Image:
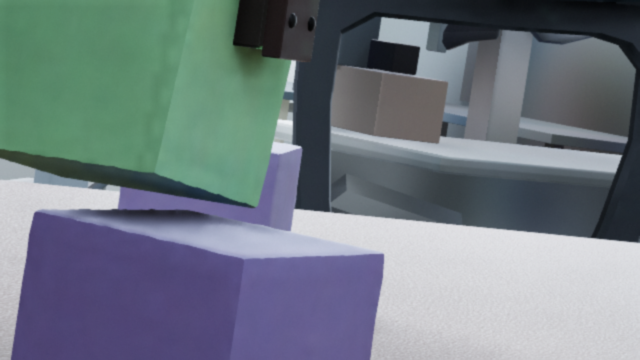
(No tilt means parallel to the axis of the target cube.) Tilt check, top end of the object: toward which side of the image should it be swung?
Left

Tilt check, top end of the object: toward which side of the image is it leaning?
Right

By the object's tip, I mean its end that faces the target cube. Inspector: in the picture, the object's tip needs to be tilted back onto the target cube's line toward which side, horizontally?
Right

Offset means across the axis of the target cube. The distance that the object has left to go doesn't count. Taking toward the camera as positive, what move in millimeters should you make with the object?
22.0 mm

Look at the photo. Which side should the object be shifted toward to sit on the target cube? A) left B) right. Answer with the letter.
B

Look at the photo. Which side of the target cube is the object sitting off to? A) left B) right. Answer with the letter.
A

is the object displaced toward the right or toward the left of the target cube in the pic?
toward the left

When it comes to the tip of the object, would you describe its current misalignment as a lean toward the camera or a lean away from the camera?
Toward

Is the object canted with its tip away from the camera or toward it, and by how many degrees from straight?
Tip toward the camera, 8°

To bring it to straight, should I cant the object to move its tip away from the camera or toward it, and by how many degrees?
Tip away from the camera, 8°
